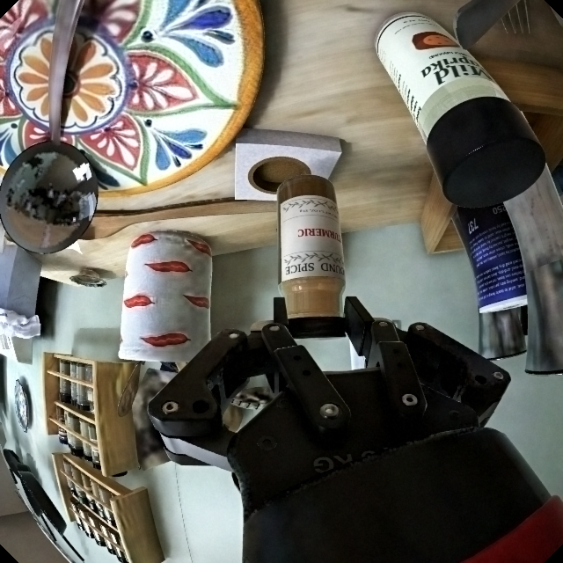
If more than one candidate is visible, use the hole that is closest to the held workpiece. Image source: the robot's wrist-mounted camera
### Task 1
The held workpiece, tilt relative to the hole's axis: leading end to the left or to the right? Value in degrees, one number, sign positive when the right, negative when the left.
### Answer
1.3

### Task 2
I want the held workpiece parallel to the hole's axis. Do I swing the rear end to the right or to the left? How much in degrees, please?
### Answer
1.3 degrees right

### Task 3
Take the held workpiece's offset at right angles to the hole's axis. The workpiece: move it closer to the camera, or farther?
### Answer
Farther

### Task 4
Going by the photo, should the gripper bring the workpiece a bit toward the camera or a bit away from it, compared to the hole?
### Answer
A bit away from the camera, 15.9 mm.

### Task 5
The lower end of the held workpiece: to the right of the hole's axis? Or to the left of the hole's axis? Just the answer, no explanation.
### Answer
Right

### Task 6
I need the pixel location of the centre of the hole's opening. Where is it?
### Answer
(279, 177)

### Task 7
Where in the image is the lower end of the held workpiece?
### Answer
(305, 190)

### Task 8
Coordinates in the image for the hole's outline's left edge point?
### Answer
(253, 179)

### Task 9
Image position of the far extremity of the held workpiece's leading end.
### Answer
(305, 205)

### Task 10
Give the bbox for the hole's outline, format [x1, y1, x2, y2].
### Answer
[252, 160, 306, 191]

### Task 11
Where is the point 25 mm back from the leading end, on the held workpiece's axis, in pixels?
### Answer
(307, 218)

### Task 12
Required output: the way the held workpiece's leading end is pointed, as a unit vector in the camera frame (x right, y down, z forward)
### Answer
[-0.02, -0.97, 0.26]

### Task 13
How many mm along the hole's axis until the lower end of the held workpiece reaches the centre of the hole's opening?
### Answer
27.3 mm

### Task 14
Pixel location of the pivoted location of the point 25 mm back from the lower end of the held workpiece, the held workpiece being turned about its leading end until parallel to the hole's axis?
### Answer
(308, 218)

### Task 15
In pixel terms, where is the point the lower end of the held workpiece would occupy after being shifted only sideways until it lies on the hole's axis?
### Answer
(280, 202)
